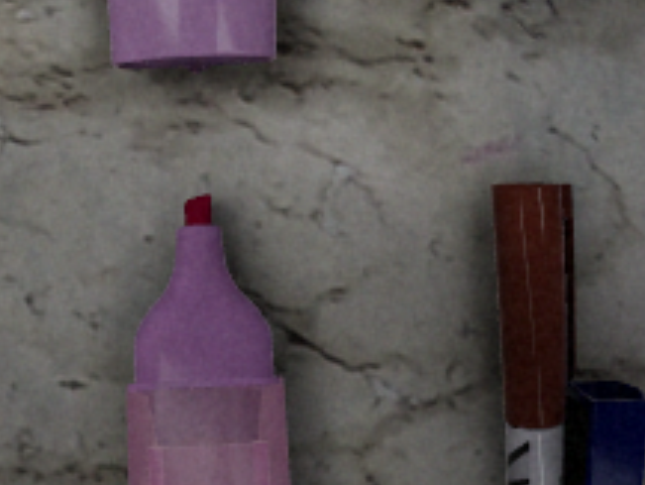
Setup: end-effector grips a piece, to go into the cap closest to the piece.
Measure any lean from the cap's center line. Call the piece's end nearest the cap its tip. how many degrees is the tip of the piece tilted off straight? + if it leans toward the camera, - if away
-16°
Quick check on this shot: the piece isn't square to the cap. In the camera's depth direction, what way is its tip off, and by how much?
Away from the camera, 16°
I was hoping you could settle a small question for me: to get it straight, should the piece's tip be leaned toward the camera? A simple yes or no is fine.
Yes
